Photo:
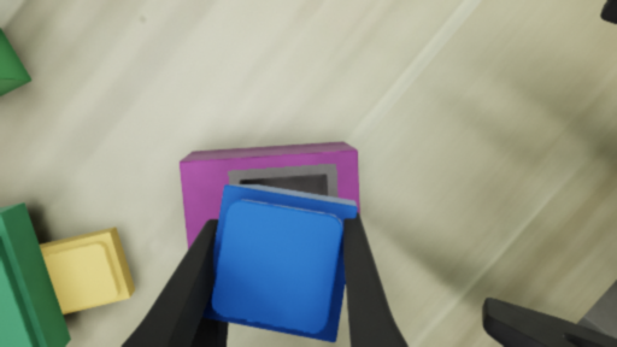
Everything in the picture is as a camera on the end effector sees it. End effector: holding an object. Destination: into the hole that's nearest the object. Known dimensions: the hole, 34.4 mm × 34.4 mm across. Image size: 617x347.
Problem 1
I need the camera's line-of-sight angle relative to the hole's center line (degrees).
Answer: 15 degrees

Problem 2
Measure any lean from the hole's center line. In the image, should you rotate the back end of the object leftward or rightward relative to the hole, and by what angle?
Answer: Rightward, 10°

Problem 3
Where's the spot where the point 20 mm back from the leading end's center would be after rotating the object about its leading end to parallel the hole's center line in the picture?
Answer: (302, 265)

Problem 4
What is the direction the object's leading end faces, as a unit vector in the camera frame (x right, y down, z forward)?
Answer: [0.09, 0.02, 1.00]

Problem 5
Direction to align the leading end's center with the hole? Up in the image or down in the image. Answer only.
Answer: down

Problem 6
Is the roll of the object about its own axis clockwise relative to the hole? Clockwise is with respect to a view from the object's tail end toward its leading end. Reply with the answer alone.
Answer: yes

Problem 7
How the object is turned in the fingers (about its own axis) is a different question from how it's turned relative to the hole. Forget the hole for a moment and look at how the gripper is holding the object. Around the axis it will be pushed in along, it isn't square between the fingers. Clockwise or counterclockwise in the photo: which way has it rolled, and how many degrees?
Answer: clockwise, 11 degrees

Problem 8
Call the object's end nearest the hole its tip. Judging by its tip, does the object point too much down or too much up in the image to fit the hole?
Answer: down

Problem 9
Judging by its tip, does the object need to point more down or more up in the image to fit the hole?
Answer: up

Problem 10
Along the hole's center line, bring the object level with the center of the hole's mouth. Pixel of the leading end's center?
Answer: (290, 211)

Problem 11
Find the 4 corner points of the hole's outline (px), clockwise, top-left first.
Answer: (239, 180), (327, 173), (331, 257), (245, 264)

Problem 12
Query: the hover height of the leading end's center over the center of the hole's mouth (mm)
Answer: 40.2 mm

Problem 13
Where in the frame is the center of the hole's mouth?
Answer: (286, 219)

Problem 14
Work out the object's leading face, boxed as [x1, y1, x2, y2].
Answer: [239, 184, 355, 302]

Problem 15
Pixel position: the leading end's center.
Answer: (297, 242)
